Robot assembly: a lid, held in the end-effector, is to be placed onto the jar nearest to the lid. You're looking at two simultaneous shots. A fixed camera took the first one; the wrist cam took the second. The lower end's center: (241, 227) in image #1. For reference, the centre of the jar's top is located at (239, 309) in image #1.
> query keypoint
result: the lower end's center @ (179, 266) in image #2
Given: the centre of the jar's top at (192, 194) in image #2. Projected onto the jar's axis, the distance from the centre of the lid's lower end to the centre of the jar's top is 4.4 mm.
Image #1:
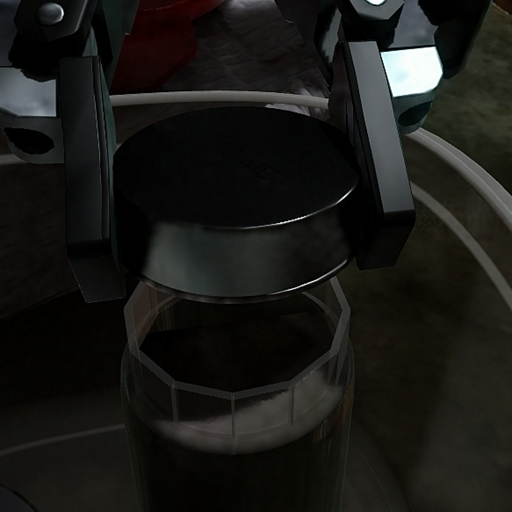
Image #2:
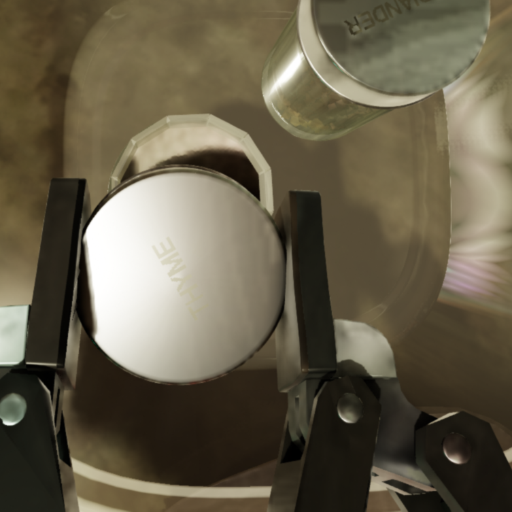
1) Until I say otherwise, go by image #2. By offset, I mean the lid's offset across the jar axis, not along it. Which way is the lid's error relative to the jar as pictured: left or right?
Left

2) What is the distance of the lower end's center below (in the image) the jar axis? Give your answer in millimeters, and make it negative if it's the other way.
16.1

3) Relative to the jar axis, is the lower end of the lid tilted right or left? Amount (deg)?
0°

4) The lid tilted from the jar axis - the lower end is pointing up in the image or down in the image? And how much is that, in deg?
Up, 7°
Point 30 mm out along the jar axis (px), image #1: (236, 166)
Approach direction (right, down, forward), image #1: [-0.09, 0.79, 0.61]
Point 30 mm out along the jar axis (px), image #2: (200, 185)
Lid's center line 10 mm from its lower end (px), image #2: (181, 274)
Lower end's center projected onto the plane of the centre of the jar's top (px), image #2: (179, 265)
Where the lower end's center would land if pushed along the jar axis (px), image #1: (242, 245)
